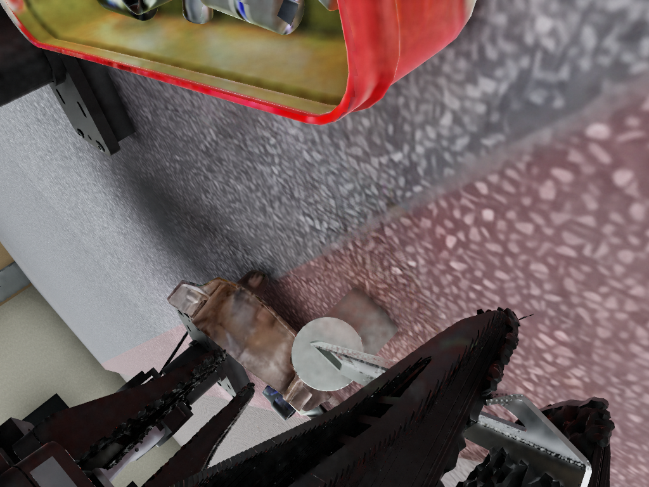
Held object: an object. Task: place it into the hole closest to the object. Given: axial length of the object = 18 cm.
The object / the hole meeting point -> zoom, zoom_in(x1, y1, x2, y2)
zoom_in(270, 290, 380, 400)
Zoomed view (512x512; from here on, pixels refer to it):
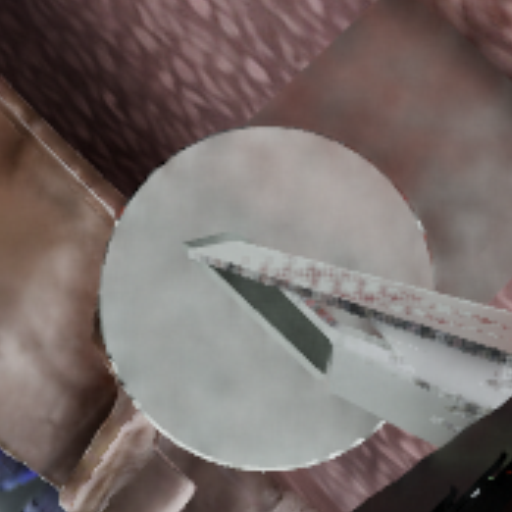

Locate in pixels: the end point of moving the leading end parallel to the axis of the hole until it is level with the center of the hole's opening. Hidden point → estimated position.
[285, 308]

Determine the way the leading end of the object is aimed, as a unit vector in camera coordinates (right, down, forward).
[-0.17, 0.14, 0.97]

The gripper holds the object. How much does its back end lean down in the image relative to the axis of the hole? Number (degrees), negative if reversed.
+4.5

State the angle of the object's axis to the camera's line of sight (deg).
11.1°

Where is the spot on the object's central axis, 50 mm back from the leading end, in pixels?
[381, 346]

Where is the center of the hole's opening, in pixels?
[267, 294]

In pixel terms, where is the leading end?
[275, 305]

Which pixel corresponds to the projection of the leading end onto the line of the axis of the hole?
[254, 291]

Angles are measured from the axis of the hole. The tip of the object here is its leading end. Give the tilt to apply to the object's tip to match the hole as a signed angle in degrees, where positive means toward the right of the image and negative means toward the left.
+13.0°

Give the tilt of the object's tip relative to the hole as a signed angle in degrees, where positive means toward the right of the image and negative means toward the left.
-13.0°

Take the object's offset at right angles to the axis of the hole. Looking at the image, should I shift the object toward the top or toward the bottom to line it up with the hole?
Shift it toward the top of the image.

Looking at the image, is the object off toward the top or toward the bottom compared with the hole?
It's off toward the bottom of the image.

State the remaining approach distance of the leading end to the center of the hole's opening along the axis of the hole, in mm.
Hard to tell when looking along the axis: roughly 13 to 43 mm. A look from the side would settle it.

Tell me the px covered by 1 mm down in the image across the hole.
8.8
